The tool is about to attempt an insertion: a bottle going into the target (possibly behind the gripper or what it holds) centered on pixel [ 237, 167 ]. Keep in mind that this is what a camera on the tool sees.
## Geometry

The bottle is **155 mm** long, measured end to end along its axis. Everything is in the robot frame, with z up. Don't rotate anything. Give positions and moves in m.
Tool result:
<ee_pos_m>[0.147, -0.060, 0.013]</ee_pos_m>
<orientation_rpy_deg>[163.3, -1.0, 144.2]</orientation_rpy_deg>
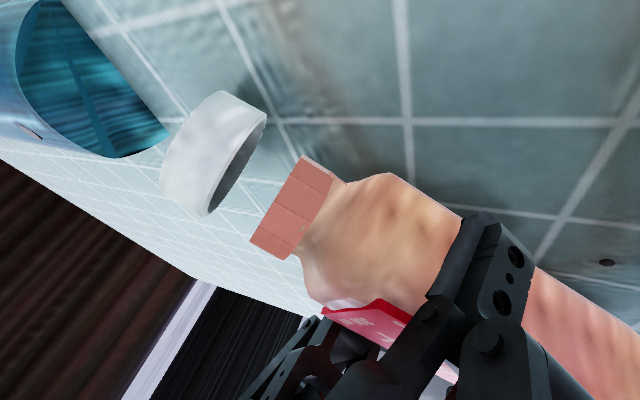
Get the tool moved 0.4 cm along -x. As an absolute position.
[0.143, -0.060, 0.013]
